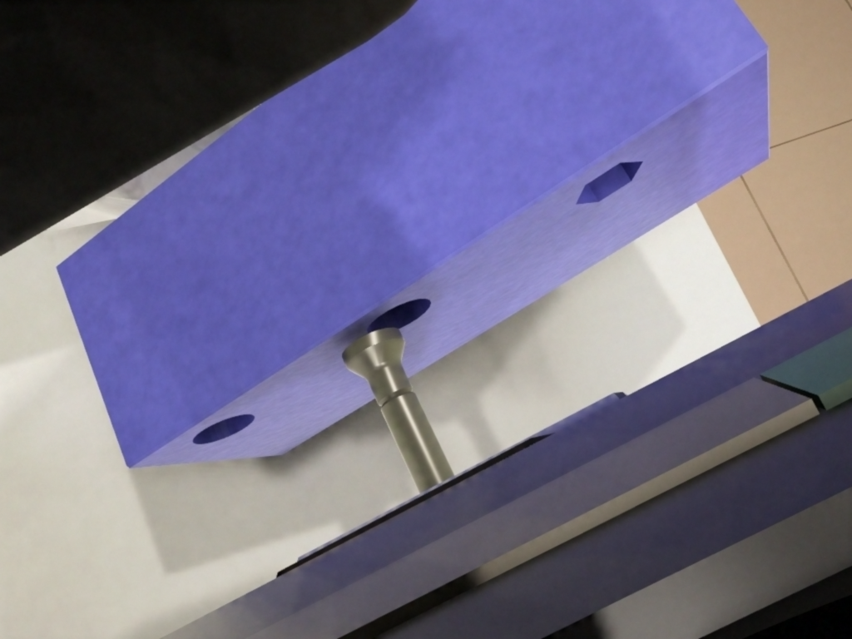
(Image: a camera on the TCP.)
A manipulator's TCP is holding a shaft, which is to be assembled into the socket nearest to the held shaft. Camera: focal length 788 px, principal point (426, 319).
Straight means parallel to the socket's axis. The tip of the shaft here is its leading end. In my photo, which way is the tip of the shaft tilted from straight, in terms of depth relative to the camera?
Away from the camera
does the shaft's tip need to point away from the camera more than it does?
no
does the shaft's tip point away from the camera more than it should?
yes
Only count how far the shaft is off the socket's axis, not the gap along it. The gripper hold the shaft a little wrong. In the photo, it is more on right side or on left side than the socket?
Left side
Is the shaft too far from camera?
No
